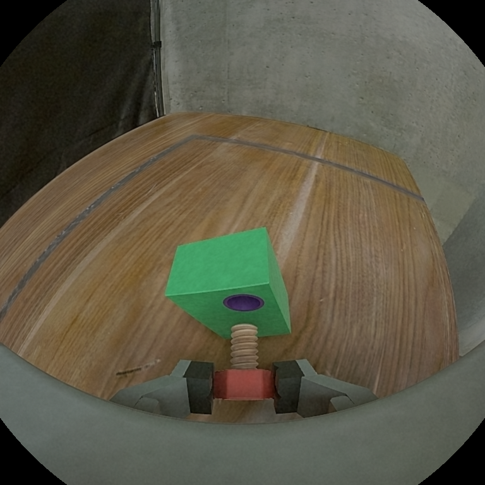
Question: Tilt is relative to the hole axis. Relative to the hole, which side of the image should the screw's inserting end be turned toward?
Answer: Right
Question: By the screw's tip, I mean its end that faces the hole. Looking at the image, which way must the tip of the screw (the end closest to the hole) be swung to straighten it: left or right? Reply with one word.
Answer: right
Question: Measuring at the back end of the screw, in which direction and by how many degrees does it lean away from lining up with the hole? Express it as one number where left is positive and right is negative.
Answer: -2°
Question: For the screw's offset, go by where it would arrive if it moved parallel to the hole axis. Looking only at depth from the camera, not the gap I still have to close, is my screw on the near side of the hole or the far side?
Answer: It's on the far side.
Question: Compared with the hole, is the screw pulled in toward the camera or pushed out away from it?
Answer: Pushed out
